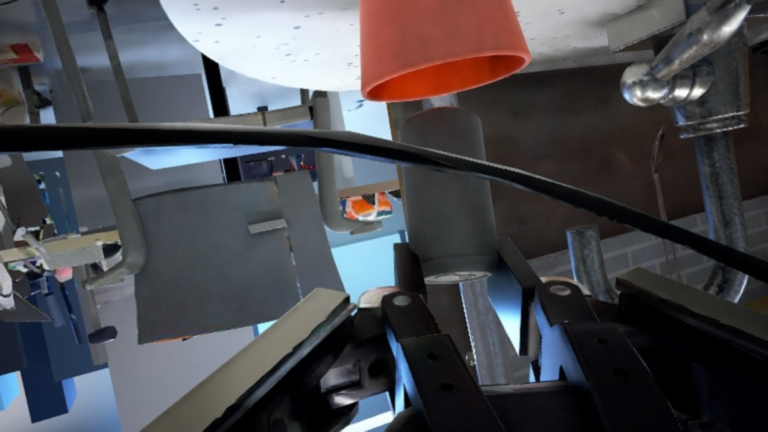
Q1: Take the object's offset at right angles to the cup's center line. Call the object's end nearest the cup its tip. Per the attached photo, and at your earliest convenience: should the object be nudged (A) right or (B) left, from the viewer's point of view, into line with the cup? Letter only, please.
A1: A
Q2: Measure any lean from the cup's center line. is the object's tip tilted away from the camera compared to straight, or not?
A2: yes
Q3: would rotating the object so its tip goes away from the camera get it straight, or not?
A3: no
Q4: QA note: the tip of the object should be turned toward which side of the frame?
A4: Left
